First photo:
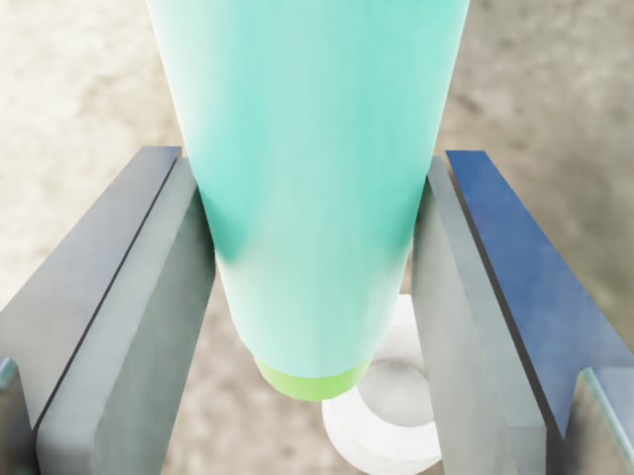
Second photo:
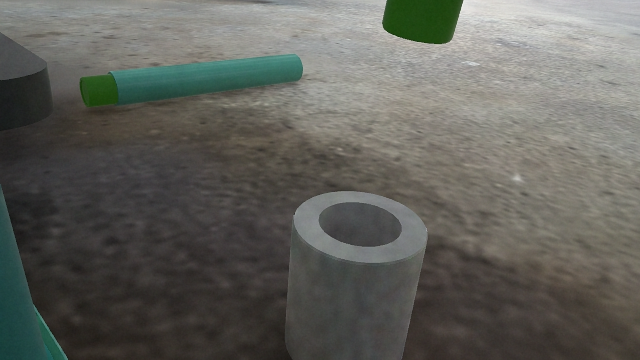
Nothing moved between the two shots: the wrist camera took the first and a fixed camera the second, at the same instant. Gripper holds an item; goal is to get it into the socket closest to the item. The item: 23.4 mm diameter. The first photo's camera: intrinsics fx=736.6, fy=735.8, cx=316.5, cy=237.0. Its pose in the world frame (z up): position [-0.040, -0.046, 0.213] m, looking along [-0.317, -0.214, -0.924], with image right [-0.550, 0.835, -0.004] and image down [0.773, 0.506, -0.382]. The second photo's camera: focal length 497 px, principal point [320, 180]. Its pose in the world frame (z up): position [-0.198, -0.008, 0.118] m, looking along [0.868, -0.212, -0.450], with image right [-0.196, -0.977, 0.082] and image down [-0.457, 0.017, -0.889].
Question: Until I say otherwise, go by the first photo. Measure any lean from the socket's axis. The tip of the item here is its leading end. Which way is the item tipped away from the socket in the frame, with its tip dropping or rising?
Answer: dropping
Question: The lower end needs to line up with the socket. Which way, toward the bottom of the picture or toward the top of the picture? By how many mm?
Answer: up, 5.7 mm
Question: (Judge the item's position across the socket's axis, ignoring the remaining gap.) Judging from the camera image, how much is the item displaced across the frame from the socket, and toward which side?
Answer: 21.2 mm toward the left
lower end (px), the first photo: [313, 343]
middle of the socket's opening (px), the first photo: [407, 374]
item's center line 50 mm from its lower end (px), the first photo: [310, 179]
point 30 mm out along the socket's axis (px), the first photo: [423, 341]
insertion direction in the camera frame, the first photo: [0.00, 0.38, 0.92]
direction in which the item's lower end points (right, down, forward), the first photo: [0.00, 0.47, 0.88]
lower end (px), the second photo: [416, 33]
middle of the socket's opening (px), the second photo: [360, 222]
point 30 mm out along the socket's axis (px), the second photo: [373, 125]
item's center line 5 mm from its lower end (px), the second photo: [421, 14]
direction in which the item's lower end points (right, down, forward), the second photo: [-0.15, 0.85, 0.51]
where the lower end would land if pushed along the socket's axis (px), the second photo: [389, 194]
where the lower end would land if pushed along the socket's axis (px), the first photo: [315, 399]
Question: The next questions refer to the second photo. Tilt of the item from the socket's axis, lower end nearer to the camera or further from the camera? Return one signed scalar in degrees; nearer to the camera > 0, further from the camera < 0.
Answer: -3
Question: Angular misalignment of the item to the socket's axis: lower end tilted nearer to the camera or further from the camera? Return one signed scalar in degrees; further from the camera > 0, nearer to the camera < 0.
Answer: 3
